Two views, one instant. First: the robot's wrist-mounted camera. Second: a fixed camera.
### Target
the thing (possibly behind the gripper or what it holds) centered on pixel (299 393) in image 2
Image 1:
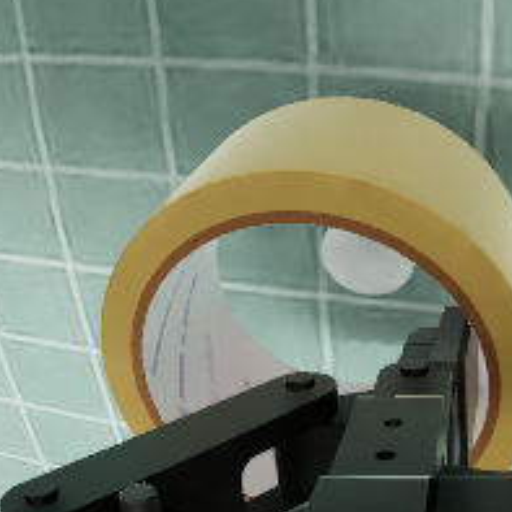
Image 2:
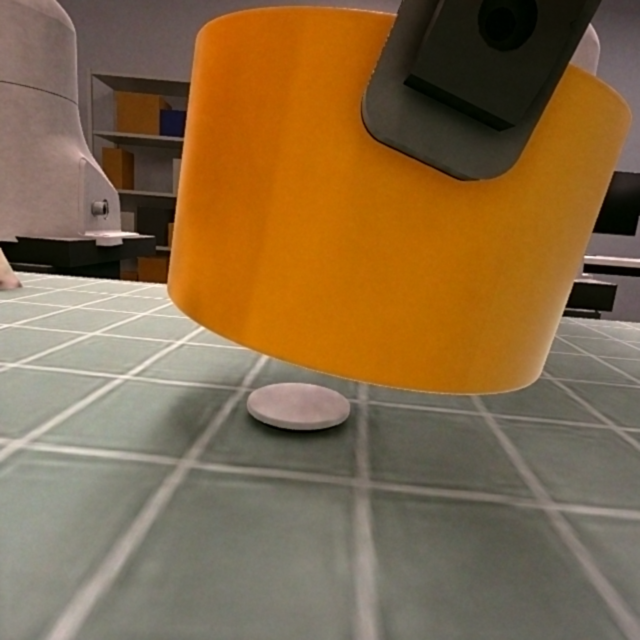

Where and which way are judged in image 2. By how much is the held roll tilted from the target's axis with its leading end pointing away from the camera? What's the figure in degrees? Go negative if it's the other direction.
3
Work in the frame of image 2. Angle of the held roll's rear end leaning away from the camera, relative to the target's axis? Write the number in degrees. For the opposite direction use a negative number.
-3
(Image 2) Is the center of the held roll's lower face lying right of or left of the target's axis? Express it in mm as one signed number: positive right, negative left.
12.6
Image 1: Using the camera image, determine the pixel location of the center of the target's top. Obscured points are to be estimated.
(365, 260)
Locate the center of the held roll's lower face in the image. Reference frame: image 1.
(349, 270)
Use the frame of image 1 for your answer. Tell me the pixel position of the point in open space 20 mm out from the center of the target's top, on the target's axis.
(352, 299)
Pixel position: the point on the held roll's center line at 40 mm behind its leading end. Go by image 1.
(321, 351)
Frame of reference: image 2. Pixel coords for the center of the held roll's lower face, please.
(351, 314)
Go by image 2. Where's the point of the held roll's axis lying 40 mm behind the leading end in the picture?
(387, 159)
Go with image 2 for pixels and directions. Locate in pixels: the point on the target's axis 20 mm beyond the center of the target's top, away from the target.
(304, 324)
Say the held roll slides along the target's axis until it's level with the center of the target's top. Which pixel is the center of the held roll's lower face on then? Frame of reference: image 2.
(344, 399)
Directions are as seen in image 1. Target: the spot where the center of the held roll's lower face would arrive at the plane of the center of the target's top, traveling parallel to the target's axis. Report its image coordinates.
(366, 224)
